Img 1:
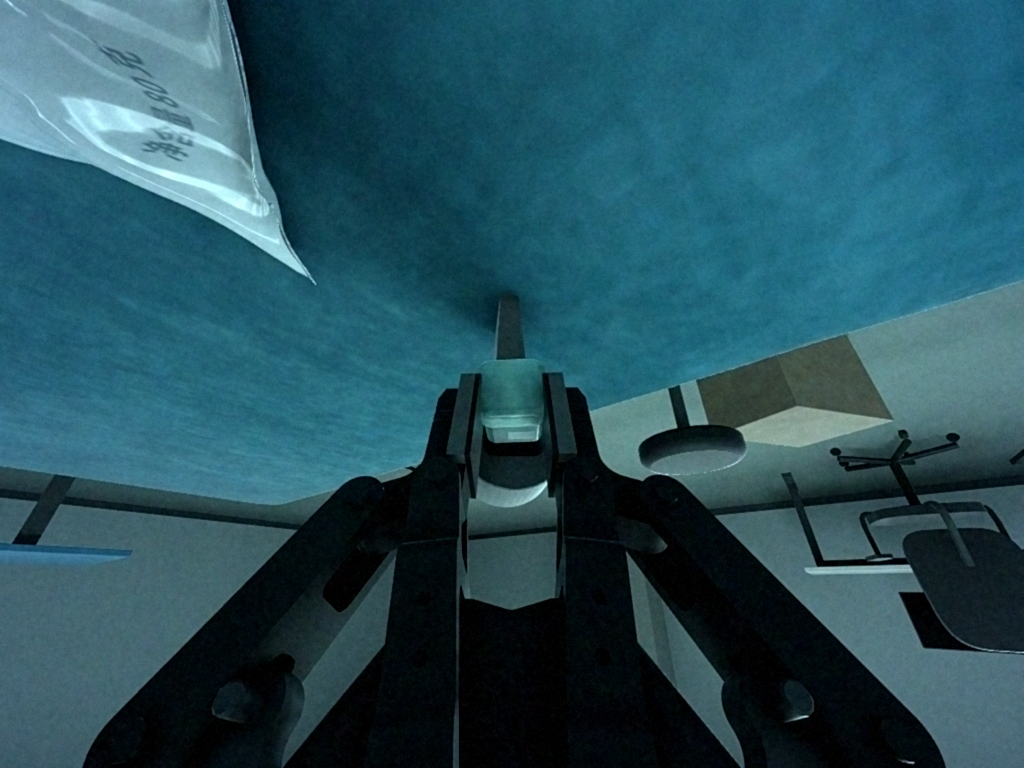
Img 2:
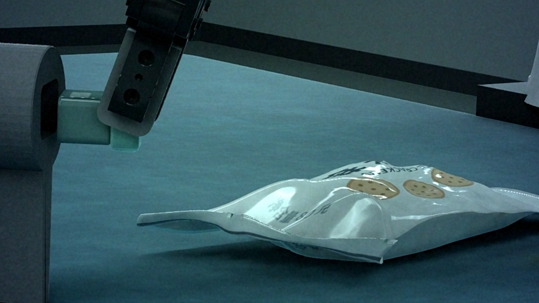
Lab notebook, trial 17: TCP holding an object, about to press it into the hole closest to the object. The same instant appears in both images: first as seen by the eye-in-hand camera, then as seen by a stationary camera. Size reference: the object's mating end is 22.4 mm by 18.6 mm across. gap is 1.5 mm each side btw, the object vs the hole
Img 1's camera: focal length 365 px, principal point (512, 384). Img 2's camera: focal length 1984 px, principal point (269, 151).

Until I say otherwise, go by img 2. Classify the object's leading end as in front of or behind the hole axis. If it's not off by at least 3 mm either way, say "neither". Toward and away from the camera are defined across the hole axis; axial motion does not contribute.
neither
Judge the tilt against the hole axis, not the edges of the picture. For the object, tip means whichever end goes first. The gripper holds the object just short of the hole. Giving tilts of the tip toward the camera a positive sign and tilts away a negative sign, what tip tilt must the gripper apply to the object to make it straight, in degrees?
-8°
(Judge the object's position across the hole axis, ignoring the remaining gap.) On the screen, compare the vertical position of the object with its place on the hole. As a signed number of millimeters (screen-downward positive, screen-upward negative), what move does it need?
-2.4 mm
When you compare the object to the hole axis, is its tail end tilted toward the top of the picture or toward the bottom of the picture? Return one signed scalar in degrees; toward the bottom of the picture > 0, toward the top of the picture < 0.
-1
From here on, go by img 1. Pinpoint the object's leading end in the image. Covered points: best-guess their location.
(513, 422)
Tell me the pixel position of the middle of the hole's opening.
(513, 431)
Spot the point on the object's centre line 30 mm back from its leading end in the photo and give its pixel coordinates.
(511, 388)
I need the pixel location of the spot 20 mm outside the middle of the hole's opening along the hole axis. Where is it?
(519, 412)
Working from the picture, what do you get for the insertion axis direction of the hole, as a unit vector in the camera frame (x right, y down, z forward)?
[-0.12, 0.49, 0.87]
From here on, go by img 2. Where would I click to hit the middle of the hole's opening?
(49, 109)
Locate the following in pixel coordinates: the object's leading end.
(60, 115)
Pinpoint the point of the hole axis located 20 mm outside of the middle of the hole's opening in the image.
(98, 112)
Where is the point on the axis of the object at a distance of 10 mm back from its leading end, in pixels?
(85, 117)
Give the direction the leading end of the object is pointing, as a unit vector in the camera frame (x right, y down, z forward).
[-1.00, -0.05, 0.01]
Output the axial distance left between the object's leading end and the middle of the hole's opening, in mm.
4.4 mm
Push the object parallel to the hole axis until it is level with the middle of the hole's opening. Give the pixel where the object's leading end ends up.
(49, 115)
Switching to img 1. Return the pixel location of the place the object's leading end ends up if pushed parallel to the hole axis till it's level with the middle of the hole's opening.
(512, 426)
